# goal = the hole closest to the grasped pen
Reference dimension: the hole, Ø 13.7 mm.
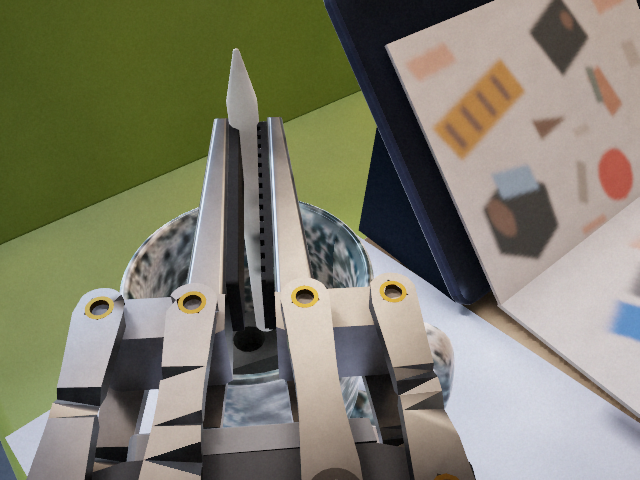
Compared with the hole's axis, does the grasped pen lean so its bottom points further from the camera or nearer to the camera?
Further
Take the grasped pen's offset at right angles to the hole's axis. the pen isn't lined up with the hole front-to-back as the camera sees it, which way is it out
back, away from the camera
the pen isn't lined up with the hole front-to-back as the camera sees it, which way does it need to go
forward, toward the camera
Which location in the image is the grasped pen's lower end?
[266, 325]
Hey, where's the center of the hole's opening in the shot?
[249, 338]
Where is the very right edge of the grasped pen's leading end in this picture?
[276, 323]
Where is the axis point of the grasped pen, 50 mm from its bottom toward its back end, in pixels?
[258, 246]
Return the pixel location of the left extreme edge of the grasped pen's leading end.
[257, 326]
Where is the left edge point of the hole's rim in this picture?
[233, 341]
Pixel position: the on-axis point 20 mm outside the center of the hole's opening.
[244, 308]
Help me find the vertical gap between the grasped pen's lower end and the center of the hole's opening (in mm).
2.0 mm
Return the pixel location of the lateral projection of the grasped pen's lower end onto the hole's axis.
[248, 336]
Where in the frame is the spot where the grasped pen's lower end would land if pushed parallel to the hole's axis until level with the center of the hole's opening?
[267, 328]
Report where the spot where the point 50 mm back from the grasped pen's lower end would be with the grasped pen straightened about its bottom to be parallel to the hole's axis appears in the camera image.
[257, 240]
